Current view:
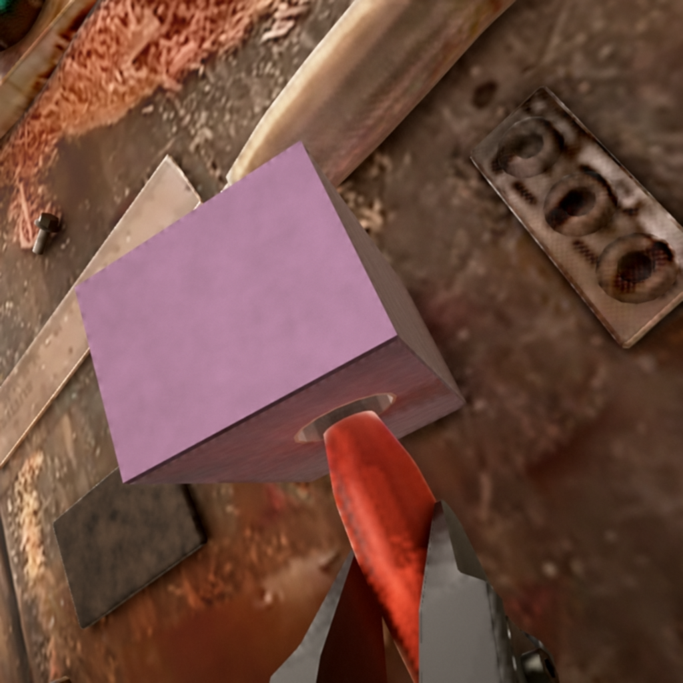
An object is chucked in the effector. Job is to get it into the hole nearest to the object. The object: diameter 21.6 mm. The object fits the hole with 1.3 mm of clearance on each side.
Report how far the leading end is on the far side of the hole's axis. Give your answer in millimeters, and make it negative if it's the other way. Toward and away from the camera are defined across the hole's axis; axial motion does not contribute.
5.2
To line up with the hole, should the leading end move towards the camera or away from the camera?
Towards
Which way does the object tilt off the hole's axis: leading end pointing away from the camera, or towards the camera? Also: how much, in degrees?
3 deg away
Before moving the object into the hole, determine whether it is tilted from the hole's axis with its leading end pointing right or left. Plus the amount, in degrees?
1 deg left
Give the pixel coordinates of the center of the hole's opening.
(346, 419)
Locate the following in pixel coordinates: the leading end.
(349, 425)
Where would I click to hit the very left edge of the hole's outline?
(298, 439)
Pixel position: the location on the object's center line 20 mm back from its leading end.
(384, 501)
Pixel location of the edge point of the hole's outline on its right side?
(393, 398)
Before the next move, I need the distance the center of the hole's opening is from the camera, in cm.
12.9 cm
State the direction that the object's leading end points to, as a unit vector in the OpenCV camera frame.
[-0.40, -0.82, 0.41]
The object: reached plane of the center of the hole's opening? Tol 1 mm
Yes
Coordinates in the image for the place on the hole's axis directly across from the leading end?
(346, 420)
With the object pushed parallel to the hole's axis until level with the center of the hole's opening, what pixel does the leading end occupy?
(348, 423)
